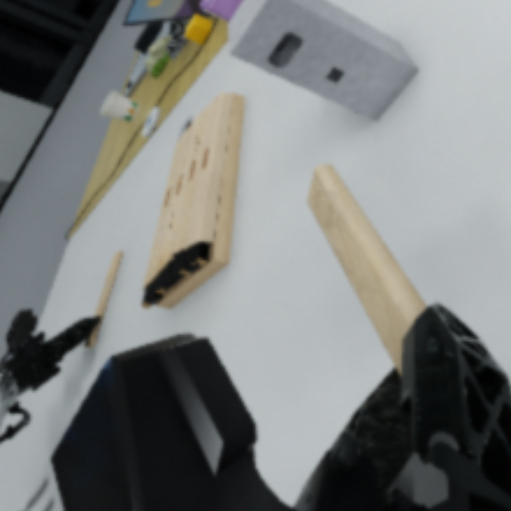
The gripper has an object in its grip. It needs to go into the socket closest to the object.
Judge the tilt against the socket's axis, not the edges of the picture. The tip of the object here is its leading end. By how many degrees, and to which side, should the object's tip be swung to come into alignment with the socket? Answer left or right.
12 degrees, right
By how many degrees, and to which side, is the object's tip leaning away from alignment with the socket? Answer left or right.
12 degrees, left
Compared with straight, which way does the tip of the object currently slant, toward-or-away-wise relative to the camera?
Away from the camera
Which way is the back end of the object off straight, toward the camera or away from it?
Toward the camera, by 2°.
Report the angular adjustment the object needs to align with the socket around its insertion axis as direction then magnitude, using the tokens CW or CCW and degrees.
CW 21
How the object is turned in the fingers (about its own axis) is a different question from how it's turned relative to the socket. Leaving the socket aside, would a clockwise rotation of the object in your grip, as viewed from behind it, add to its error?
No
